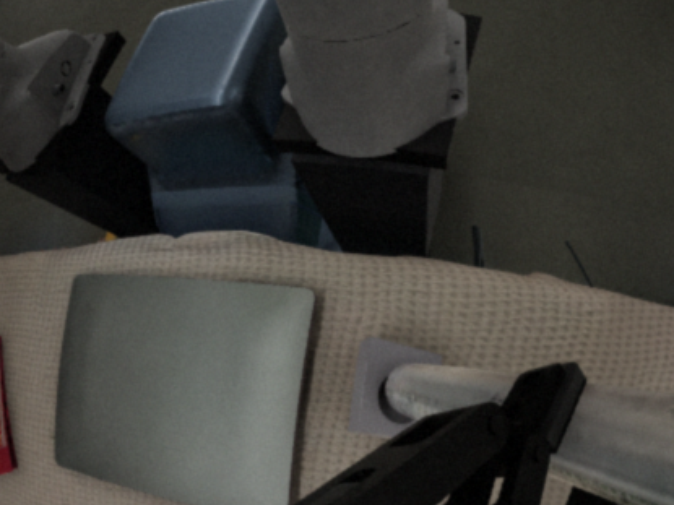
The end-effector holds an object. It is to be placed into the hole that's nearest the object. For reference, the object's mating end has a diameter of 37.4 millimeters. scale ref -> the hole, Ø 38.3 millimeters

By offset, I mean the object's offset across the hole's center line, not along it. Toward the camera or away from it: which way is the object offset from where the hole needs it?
Away

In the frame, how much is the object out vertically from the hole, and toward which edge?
5 mm, toward the top edge

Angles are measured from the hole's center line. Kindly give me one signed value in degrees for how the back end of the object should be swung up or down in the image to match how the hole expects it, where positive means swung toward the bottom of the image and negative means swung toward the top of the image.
-11°

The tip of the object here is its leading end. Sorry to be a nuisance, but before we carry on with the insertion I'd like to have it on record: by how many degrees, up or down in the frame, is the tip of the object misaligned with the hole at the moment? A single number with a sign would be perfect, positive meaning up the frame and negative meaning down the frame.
+11°

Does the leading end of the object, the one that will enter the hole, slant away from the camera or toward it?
away

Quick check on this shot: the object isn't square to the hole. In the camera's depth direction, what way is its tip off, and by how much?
Away from the camera, 10°

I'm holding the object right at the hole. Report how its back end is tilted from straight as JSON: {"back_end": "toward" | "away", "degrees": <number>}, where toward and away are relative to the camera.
{"back_end": "toward", "degrees": 10}
